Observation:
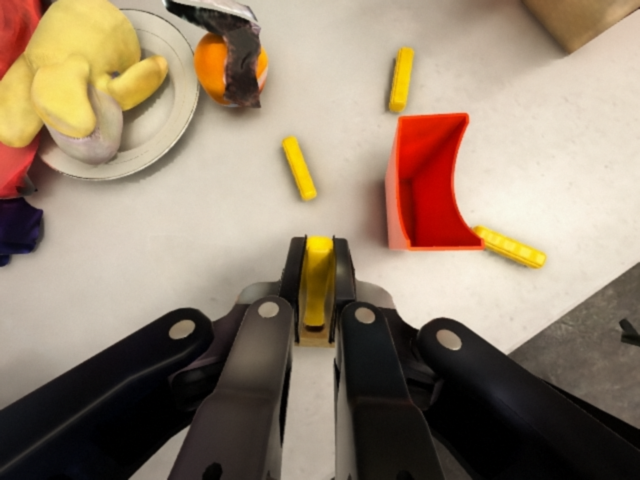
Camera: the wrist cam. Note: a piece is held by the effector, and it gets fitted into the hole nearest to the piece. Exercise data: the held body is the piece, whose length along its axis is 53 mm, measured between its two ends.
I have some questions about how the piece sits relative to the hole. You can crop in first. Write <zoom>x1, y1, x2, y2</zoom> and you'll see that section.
<zoom>230, 230, 400, 400</zoom>
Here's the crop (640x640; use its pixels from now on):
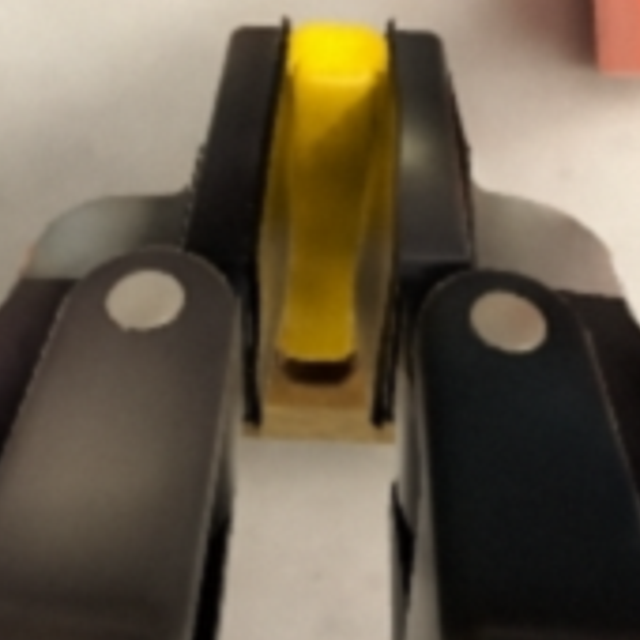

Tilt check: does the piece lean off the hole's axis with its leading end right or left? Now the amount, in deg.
0 degrees

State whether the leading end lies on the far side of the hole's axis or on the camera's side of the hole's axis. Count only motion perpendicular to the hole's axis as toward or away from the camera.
camera's side

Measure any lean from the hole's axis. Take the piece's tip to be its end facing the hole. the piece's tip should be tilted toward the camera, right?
no

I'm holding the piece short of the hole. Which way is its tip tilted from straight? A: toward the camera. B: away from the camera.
A
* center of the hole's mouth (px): (318, 350)
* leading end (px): (317, 335)
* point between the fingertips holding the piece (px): (332, 103)
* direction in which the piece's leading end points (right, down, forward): [-0.05, 0.80, 0.60]
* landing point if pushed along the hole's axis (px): (313, 407)
